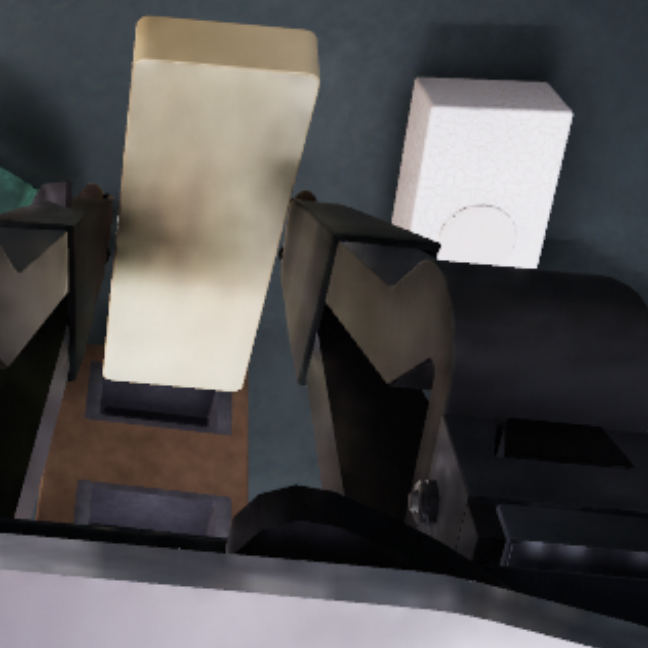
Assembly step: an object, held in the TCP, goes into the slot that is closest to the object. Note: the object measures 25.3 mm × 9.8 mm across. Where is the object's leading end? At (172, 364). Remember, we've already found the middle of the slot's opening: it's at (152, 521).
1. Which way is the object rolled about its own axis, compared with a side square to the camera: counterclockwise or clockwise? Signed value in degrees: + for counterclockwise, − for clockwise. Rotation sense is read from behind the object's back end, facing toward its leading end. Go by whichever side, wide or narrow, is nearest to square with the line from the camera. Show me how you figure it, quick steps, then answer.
Across its leading end, its midline runs from (104, 358) to (240, 370)
Square to the camera, that would run from (105, 352) to (240, 376)
So it's rolled about 6° counterclockwise
Final answer: 6
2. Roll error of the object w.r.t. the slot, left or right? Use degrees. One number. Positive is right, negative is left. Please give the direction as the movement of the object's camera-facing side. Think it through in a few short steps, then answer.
Across its leading end, its midline runs from (104, 358) to (240, 370)
Matched to the slot, that would run from (104, 357) to (240, 371)
So it's rolled about 0°
Final answer: 0
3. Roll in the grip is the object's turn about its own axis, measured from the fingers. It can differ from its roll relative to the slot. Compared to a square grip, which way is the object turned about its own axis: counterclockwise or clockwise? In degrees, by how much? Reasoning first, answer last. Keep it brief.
Across its leading end, its midline runs from (104, 358) to (240, 370)
Square in the fingers, that would run from (104, 357) to (240, 371)
So it's rolled about 1° counterclockwise
Final answer: Counterclockwise, 1°
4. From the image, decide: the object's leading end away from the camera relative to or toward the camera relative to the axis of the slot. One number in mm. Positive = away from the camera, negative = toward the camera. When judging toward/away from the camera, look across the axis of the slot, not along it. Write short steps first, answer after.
Leading end at (172, 364), slot at (152, 521)
Gap along the axis ≈ 73.3 mm
Pushed straight in, it lands at (133, 547)
Its miss has a component of 29.5 px toward the camera
Scale that way ≈ 3.88 px/mm
Offset = 29.5 / 3.88 = 7.6 mm
Final answer: -7.6
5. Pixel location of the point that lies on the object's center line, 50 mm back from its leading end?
(205, 174)
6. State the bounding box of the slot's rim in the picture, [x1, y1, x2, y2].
[86, 487, 215, 556]
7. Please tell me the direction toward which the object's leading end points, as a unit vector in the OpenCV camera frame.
[-0.06, 0.66, 0.75]
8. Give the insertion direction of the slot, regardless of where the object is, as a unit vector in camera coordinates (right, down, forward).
[-0.08, 0.65, 0.75]
